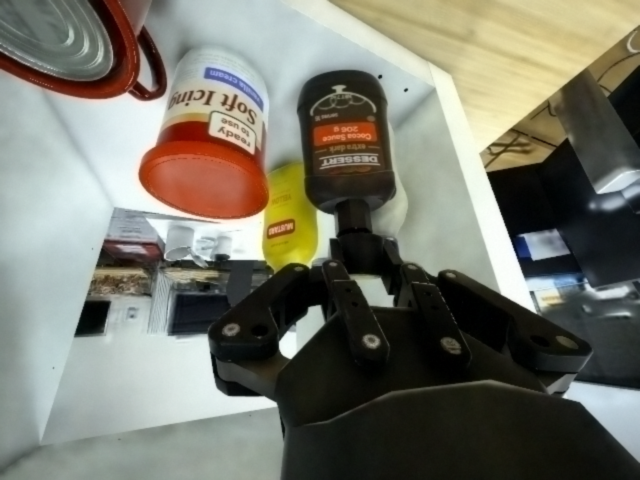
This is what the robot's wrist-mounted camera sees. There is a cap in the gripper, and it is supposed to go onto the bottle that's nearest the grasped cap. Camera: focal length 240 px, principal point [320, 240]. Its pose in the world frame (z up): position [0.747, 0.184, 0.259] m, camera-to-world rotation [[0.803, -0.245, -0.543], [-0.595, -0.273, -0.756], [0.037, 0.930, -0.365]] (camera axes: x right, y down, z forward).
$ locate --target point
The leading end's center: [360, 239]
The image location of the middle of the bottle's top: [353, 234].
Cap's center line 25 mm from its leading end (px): [360, 275]
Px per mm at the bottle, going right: 1.4
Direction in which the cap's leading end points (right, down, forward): [0.04, -0.96, 0.29]
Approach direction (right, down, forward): [-0.04, -0.93, 0.37]
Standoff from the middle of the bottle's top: 4.7 mm
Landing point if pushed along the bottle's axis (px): [359, 233]
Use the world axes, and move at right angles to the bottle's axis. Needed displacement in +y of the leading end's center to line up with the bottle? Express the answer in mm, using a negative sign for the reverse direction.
+1.1
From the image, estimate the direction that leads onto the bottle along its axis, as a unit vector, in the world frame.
[0.00, 0.00, -1.00]
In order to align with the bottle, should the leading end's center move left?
Yes
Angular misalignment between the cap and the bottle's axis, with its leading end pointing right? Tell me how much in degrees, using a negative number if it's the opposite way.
+5
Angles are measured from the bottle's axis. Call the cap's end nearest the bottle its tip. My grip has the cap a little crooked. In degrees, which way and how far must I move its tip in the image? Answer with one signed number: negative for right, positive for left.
5°
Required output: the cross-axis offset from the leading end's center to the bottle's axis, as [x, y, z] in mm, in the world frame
[-3.9, 1.1, 0.0]
